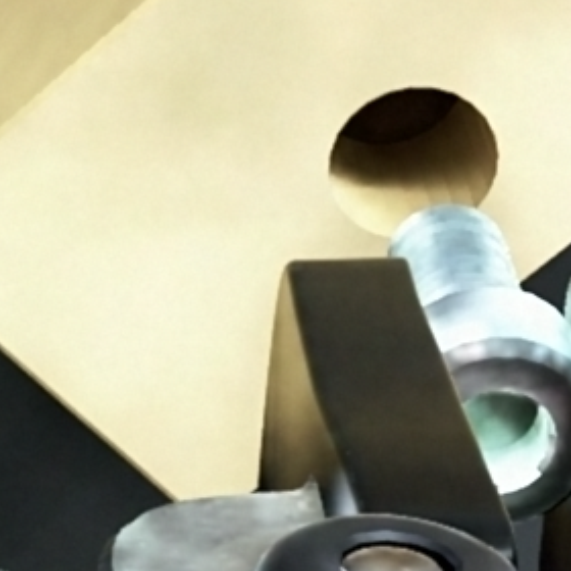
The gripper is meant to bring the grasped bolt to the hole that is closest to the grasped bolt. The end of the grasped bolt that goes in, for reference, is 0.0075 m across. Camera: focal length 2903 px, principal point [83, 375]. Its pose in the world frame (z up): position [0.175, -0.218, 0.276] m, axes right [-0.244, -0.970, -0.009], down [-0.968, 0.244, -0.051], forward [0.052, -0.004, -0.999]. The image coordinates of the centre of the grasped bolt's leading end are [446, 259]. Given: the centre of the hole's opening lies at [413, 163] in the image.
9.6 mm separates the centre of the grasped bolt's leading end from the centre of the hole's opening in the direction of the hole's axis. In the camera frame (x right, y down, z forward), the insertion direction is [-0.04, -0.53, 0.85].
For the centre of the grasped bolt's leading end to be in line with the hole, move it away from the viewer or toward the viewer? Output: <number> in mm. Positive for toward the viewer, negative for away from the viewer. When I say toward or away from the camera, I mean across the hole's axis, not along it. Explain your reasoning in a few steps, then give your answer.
Leading end at [446, 259], hole at [413, 163]
Gap along the axis ≈ 9.6 mm
Pushed straight in, it lands at [424, 187]
Its miss has a component of 25.8 px away from the viewer
Scale that way ≈ 13.29 px/mm
Offset = 25.8 / 13.29 = 1.9 mm
=> 1.9
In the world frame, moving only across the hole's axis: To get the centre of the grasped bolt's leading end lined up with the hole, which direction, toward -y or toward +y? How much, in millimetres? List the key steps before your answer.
Move to the right ≈ -0.3 mm, along [0.04, -0.99, 0.14]
Move away from the viewer ≈ -1.9 mm, along [-0.83, -0.11, -0.55]
y: -0.3 × -0.99 + -1.9 × -0.11 = 0.5 mm
=> +y, 0.5 mm
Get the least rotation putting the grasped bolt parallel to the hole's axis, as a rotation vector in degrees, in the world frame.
[1, -5, 1]
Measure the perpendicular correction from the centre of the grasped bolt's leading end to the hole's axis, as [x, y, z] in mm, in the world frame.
[1.6, 0.5, 1.0]
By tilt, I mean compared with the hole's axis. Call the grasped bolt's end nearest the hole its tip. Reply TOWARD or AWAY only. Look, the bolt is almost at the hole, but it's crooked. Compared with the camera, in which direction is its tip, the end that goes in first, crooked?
AWAY
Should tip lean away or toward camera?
toward
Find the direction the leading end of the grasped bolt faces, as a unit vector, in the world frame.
[0.49, -0.11, -0.86]
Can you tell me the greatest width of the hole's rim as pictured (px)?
173 px
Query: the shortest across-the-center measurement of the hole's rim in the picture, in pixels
150 px
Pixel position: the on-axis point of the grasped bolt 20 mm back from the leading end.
[488, 408]
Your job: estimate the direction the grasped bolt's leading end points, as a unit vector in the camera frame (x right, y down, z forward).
[-0.01, -0.46, 0.89]
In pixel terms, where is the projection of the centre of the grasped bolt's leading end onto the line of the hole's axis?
[434, 234]
